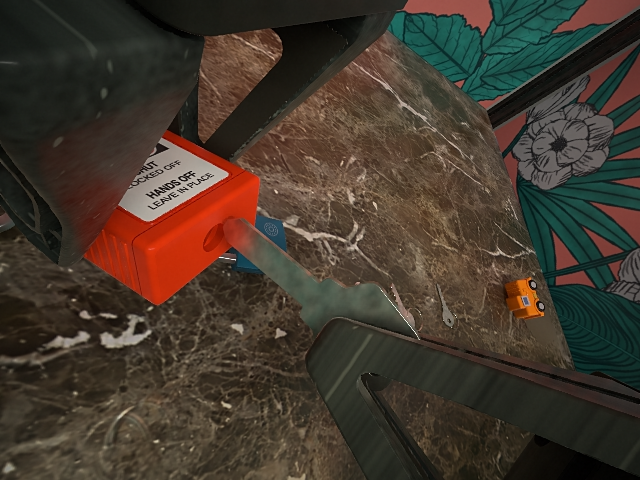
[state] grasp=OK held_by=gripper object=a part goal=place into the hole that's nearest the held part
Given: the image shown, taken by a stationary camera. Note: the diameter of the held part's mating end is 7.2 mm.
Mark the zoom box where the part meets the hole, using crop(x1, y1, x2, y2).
crop(170, 130, 350, 310)
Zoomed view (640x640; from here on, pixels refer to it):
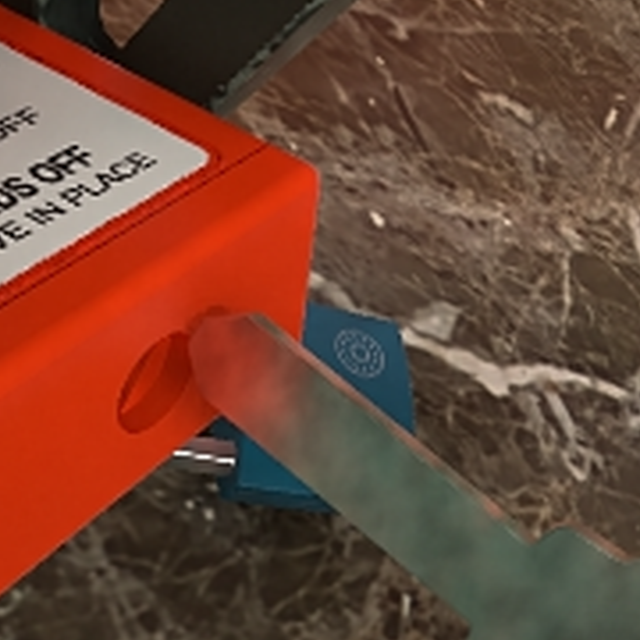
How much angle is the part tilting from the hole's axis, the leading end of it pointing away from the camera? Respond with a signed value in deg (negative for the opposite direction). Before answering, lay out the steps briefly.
If it were straight, the part would be seen about 63° from end-on
It's seen about 66° from end-on
Its back end leans 66 - 63 = 3° away from the camera, so its leading end points towards the camera
Answer: -3
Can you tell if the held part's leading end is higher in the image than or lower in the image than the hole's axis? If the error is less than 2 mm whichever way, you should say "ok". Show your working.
Leading end at [201, 329], hole at [157, 382]
Gap along the axis ≈ 1.3 mm
Pushed straight in, it lands at [187, 321]
Its miss has a component of 68.0 px up in the image
Scale that way ≈ 13.81 px/mm
Offset = 68.0 / 13.81 = 4.9 mm
Answer: higher
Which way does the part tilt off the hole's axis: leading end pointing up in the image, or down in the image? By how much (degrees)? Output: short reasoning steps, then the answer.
Leading end at [201, 329]
30 mm back along its center line: [519, 592]
If it were straight, that would be at [557, 530]
The difference has a component of 72.8 px down in the image
At about 14.91 px/mm, that's 72.8 / 14.91 = 4.9 mm
Its back end leans asin(4.9 / 30) = 9° that way, so its leading end points up in the image
Answer: up, 9 degrees
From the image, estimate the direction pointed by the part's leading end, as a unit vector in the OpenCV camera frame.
[-0.77, -0.61, 0.19]
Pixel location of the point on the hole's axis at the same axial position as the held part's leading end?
[171, 390]
